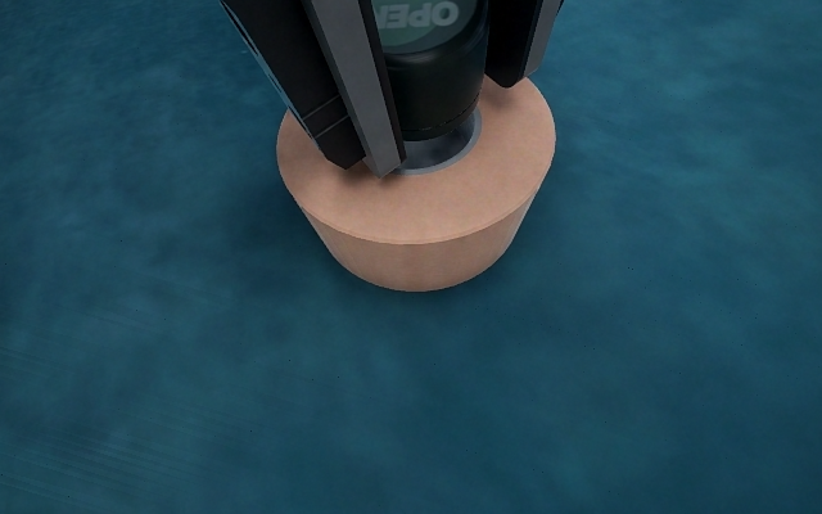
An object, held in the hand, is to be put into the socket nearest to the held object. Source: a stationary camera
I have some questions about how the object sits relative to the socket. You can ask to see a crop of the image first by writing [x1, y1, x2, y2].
[300, 0, 560, 260]
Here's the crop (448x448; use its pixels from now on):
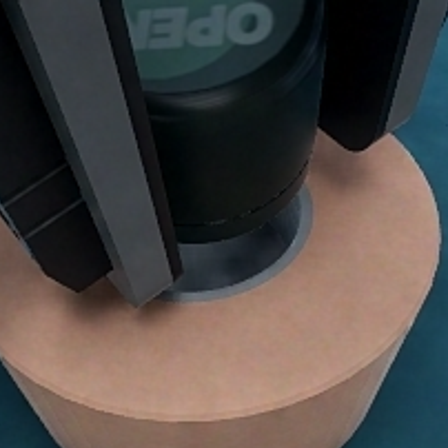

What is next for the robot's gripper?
Swing the object's rear end 3 degrees to the right and 8 degrees away from the viewer, pivoting on its lower end. Move the object 2 mm to the left and 3 mm toward the viewer. Then push it straight in.

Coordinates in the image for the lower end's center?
[202, 157]

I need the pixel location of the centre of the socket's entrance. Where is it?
[193, 210]

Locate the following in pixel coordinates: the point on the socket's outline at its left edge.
[87, 217]

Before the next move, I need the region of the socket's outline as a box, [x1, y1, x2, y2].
[87, 141, 301, 292]

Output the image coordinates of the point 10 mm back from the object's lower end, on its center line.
[195, 88]

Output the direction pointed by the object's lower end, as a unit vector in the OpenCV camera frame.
[0.11, 0.31, 0.95]

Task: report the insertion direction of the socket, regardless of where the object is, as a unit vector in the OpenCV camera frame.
[0.06, 0.44, 0.90]

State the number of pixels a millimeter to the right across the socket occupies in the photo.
6.8

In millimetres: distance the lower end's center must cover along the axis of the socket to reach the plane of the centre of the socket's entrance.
6 mm

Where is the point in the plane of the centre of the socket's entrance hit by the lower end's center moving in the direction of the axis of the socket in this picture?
[204, 194]

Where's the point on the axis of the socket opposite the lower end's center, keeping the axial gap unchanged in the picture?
[190, 173]

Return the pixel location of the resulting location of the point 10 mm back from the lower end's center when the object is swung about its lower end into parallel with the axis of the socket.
[199, 80]
